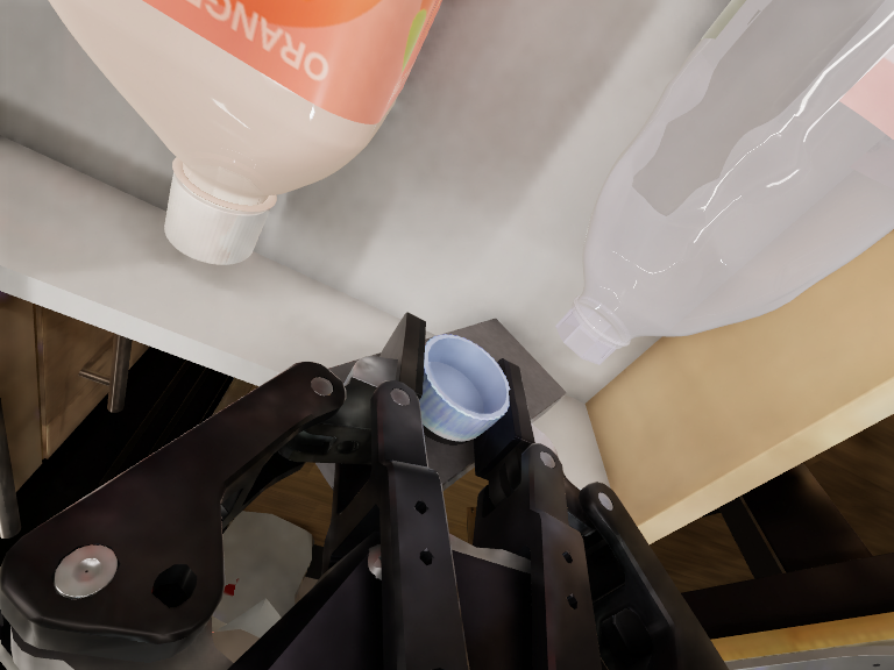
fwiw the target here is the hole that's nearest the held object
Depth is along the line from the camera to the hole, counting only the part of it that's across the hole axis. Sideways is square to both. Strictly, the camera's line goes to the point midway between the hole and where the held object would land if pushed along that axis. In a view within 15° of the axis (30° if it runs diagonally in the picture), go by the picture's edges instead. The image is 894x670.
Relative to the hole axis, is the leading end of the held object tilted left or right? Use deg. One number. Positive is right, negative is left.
-2
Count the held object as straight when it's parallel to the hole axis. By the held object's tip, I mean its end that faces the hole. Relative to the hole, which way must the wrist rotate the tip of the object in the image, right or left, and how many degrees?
Right, 2 degrees
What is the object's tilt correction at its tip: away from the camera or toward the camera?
The tip needs 2° toward the camera.
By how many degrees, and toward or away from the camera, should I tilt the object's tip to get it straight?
2 degrees, toward the camera.
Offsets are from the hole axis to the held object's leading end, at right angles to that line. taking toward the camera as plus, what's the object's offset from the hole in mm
+13.9 mm
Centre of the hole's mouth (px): [439, 405]
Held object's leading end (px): [445, 398]
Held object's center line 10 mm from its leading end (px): [461, 381]
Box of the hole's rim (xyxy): [398, 369, 478, 444]
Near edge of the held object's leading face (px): [422, 426]
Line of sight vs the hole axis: 49°
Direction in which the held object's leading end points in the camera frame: [-0.51, 0.64, 0.58]
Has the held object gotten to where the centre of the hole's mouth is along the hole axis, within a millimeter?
No
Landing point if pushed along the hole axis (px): [423, 425]
